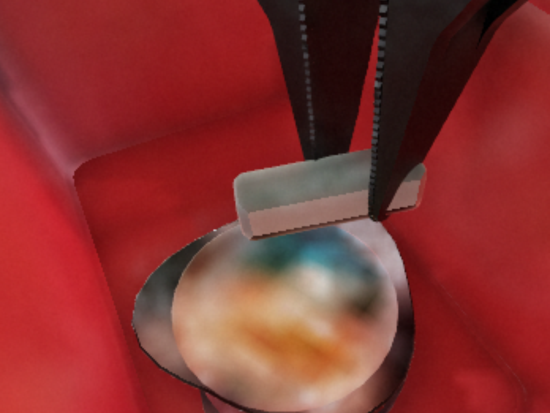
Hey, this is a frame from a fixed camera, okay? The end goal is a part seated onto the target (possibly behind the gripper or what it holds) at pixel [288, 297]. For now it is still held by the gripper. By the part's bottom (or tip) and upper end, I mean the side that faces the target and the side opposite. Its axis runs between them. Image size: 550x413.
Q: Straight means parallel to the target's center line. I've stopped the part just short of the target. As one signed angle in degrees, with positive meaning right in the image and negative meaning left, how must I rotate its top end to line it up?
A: 6°
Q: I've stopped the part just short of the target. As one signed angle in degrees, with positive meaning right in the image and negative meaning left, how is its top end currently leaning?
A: -6°
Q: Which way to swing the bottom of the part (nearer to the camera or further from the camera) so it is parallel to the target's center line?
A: further
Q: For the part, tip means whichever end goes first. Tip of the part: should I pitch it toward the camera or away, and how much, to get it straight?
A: Away, 12°
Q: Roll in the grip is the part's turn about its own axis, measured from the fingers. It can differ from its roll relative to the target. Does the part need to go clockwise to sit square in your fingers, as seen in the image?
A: No
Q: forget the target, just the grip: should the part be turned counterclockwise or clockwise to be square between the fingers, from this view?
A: counterclockwise
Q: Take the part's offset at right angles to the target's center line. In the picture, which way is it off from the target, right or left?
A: right
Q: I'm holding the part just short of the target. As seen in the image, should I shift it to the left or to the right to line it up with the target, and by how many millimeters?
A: To the left, 7.5 mm
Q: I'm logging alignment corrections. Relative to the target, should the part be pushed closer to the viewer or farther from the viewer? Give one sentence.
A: It should be pushed closer to the viewer.
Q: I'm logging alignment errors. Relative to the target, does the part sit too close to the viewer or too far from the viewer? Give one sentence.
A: It sits too far from the viewer.
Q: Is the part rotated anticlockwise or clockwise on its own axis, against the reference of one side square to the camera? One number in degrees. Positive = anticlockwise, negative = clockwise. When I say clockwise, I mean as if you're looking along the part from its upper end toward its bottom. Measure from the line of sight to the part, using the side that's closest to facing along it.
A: 13
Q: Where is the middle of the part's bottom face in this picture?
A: (327, 212)
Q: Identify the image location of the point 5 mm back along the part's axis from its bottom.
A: (326, 189)
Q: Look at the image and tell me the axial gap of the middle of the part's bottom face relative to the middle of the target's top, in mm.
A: 14.9
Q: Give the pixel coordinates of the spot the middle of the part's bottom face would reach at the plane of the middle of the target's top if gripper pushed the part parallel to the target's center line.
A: (321, 257)
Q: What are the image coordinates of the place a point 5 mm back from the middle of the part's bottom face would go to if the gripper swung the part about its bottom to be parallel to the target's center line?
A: (329, 192)
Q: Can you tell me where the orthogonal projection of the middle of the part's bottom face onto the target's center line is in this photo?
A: (287, 257)
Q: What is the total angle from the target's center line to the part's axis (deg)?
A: 14
